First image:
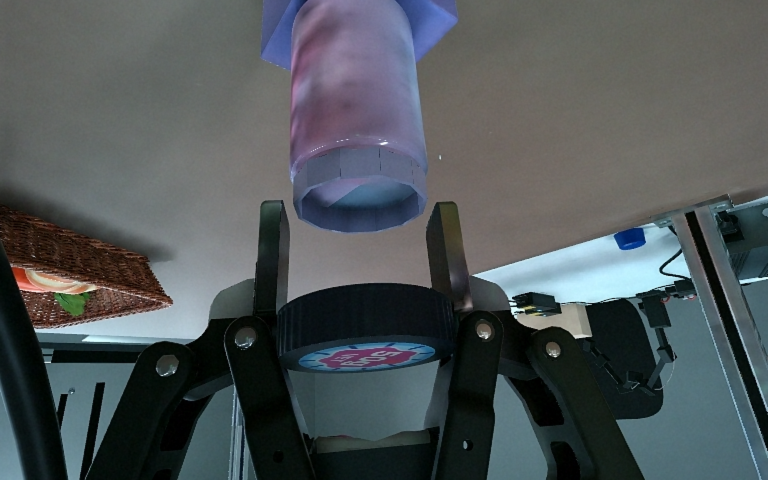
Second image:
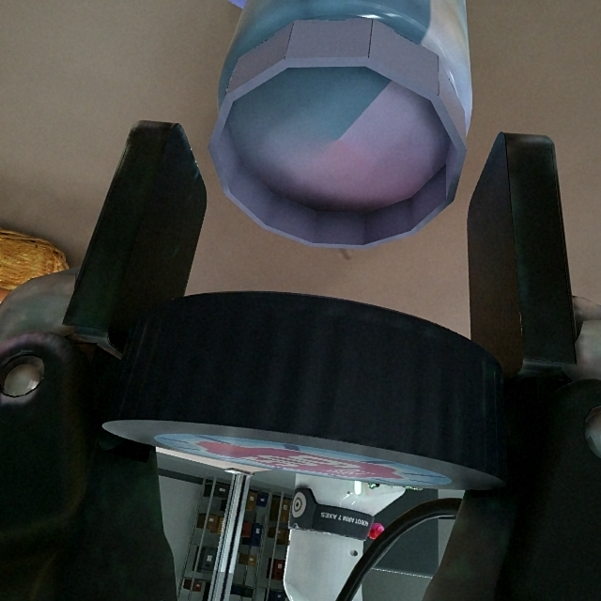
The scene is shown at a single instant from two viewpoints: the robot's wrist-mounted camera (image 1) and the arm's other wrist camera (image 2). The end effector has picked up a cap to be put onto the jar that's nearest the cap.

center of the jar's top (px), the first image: (360, 208)
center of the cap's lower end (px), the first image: (365, 312)
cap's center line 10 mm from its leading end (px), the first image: (367, 345)
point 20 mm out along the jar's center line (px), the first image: (363, 264)
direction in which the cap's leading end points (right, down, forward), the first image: [-0.08, -0.89, 0.45]
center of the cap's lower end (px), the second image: (311, 366)
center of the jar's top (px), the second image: (333, 174)
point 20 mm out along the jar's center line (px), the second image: (320, 264)
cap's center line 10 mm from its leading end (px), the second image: (302, 435)
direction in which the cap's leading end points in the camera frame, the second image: [0.14, -0.90, 0.40]
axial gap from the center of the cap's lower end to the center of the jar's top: 36.3 mm
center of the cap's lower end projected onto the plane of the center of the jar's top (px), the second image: (336, 185)
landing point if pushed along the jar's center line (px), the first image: (359, 205)

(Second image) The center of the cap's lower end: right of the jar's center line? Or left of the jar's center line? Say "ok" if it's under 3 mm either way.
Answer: ok

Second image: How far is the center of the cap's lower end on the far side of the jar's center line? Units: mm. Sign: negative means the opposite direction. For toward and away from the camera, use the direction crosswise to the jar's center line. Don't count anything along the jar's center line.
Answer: 2.8

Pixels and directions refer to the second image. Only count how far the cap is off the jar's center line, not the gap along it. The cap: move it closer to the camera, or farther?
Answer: Closer

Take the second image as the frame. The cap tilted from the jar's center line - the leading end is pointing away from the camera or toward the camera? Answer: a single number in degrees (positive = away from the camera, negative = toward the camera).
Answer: -6

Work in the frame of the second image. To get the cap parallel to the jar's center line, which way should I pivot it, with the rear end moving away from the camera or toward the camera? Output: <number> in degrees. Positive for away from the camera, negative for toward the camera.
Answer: -6

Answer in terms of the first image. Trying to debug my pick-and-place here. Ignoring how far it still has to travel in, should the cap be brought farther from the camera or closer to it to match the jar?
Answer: Farther

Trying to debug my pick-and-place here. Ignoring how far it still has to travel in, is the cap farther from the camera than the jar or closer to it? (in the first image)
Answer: Closer

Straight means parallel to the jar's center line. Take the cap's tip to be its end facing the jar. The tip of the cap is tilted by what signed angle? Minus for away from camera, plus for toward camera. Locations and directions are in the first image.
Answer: -5°

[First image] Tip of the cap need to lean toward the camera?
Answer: Yes
